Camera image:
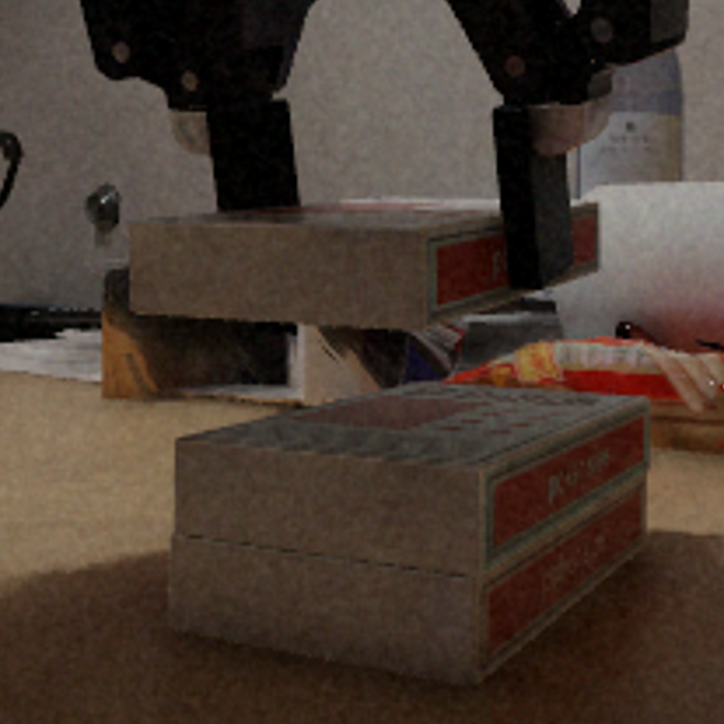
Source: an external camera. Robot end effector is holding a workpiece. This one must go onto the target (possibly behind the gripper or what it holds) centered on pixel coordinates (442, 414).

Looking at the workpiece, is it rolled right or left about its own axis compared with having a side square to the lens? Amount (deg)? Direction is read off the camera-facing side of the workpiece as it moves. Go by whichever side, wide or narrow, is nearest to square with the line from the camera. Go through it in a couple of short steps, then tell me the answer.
Across its lower end, its midline runs from [274, 284] to [529, 296]
Square to the camera, that would run from [243, 295] to [540, 285]
So it's rolled about 31° left
So: 31° left
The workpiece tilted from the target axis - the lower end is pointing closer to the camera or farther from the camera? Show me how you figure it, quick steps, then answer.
If it were straight, the workpiece would be seen about 87° from end-on
It's seen about 82° from end-on
Its back end leans 87 - 82 = 5° closer to the camera, so its lower end points farther from the camera
So: Farther
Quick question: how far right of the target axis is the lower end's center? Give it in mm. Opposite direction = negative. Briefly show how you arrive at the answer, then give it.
Lower end at [395, 290], target at [442, 414]
Gap along the axis ≈ 26.3 mm
Pushed straight on, it lands at [393, 408]
Its miss has a component of 49.2 px left
Scale that way ≈ 4.61 px/mm
Offset = 49.2 / 4.61 = 10.7 mm
So: -10.7
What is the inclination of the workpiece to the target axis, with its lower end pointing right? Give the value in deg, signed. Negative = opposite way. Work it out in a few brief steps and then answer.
Lower end at [395, 290]
10 mm back along its center line: [394, 245]
If it were straight, that would be at [395, 245]
The difference has a component of 1.5 px left
At about 4.55 px/mm, that's 1.5 / 4.55 = 0.3 mm
Its back end leans asin(0.3 / 10) = 2° that way, so its lower end points right
So: 2
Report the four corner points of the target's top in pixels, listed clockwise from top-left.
[170, 437], [419, 380], [652, 396], [481, 468]
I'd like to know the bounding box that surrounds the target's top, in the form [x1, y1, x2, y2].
[170, 380, 652, 468]
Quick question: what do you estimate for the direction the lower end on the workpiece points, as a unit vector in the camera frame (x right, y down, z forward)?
[0.01, 1.00, 0.07]
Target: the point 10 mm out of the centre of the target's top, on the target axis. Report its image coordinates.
[443, 367]
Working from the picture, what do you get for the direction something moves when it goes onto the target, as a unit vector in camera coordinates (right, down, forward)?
[-0.01, 1.00, -0.02]
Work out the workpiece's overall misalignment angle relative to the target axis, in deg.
5
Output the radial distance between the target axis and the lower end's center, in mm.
13.6
